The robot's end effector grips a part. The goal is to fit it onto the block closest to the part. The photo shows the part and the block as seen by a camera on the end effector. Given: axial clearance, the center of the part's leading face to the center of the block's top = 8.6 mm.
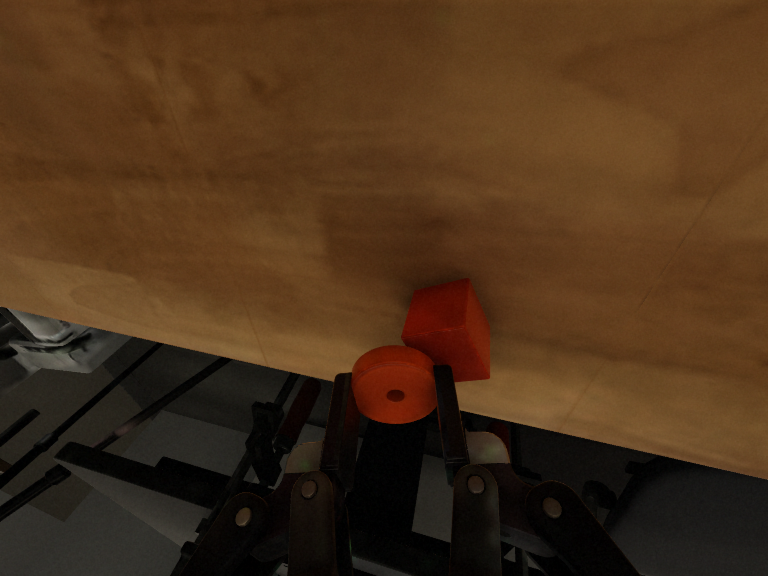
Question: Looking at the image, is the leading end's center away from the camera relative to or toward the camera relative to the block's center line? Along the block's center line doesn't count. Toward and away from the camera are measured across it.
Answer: Away
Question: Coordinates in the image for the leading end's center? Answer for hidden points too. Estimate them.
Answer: (394,376)
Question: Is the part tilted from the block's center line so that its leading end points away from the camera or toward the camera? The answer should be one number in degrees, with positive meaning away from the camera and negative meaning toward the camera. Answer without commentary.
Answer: 8.5
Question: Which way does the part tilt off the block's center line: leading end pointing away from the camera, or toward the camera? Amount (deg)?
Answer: Away, 8.5°
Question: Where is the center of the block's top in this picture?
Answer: (445,359)
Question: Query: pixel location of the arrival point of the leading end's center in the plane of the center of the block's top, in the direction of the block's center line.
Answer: (399,361)
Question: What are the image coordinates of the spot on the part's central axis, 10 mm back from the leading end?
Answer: (394,395)
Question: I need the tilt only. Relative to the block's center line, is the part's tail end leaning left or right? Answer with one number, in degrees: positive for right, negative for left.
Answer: 12.3
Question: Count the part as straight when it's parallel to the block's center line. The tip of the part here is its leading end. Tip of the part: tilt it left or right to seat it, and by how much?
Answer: Right by 12.3°
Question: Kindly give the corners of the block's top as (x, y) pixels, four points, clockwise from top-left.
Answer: (399,337), (464,326), (491,380), (429,386)
